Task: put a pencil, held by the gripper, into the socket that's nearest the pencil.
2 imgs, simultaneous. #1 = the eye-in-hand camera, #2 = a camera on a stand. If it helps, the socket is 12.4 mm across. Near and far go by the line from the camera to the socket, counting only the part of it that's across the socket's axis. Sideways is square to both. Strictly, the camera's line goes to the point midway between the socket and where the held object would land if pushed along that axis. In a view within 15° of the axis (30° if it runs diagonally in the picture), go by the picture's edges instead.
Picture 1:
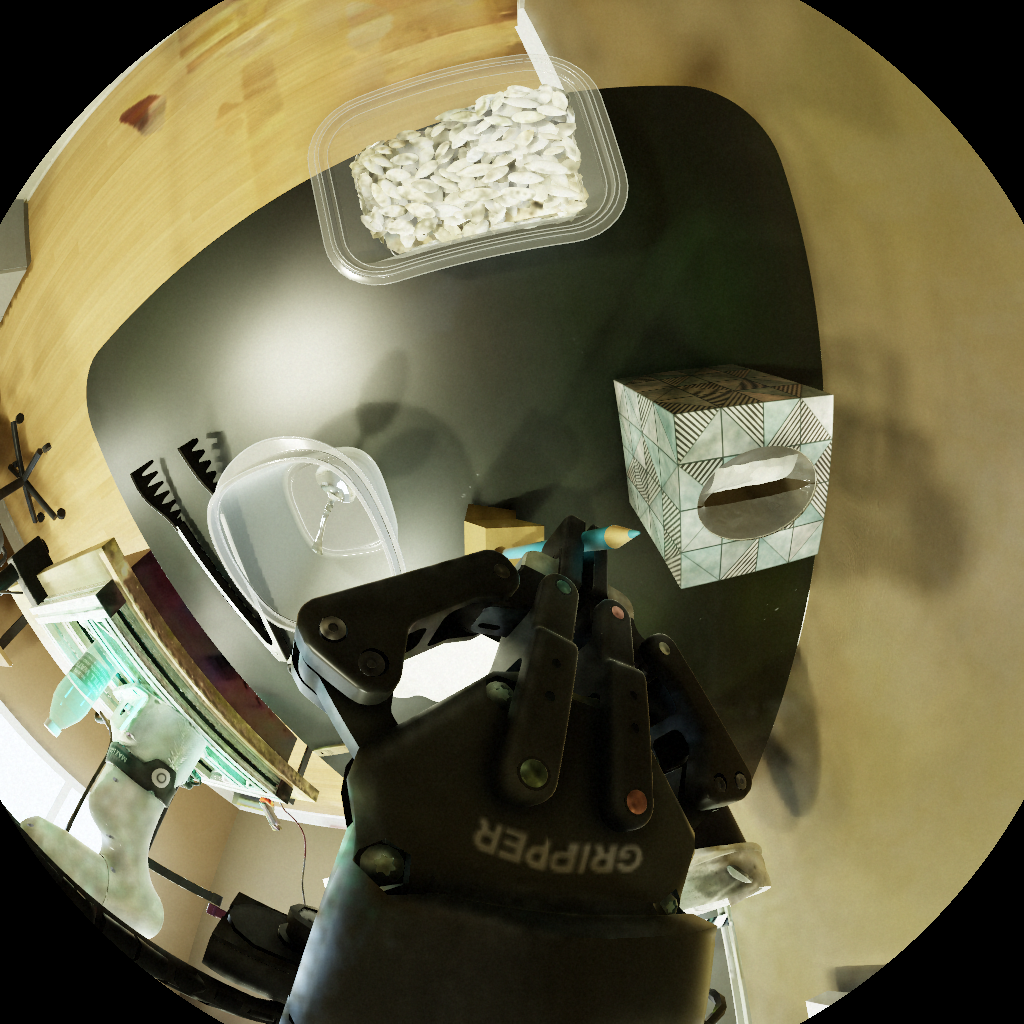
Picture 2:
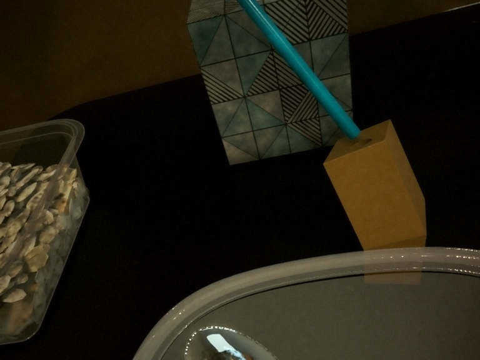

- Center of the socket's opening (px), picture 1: [500, 555]
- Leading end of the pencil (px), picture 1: [507, 553]
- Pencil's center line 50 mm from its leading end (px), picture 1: [525, 551]
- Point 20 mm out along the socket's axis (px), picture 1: [511, 560]
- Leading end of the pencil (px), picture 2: [355, 136]
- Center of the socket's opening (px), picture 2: [360, 143]
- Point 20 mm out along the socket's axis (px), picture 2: [345, 109]
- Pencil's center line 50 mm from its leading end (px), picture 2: [296, 62]
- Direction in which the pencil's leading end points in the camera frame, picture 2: [0.66, 0.72, 0.19]
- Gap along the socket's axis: 4 mm
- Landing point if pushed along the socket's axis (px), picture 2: [358, 143]
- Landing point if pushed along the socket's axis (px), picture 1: [505, 552]
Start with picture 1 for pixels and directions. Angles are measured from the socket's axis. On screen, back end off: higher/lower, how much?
Higher, 6°
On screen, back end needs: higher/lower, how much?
Lower, 6°
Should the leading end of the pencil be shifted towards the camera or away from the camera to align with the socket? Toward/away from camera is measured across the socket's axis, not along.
Towards
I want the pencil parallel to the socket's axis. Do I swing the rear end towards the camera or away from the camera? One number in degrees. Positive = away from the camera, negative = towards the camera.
13
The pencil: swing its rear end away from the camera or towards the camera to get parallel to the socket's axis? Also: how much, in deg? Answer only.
Away, 13 degrees
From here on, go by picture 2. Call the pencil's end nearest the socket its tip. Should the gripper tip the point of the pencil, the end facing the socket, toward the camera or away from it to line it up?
Toward the camera
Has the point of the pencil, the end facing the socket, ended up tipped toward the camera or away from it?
Away from it
